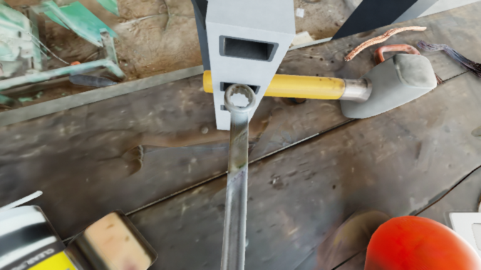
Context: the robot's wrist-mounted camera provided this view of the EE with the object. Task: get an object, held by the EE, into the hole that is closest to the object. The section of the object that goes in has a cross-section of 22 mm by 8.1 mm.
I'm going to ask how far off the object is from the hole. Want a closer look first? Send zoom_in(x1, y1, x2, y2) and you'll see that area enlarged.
zoom_in(170, 40, 320, 190)
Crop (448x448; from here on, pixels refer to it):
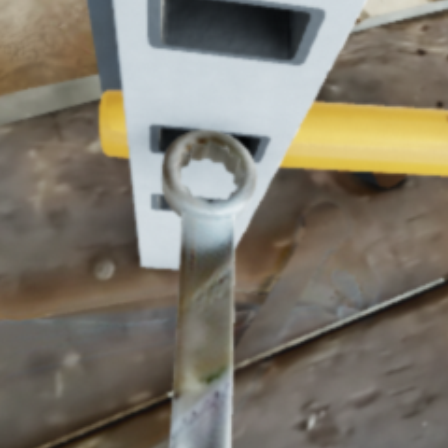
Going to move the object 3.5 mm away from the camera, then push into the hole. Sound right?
Yes. It's already straight, so go ahead.
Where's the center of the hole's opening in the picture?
(208,145)
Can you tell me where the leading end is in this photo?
(209,138)
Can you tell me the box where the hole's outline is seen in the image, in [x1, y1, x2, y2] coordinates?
[158, 127, 261, 161]
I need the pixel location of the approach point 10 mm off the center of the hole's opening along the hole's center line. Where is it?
(206,181)
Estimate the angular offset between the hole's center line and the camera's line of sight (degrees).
57.8 degrees
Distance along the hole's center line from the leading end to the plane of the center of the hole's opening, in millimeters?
0.3 mm
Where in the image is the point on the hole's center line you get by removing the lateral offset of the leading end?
(208,146)
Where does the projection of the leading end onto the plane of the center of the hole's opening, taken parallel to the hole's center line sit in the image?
(209,137)
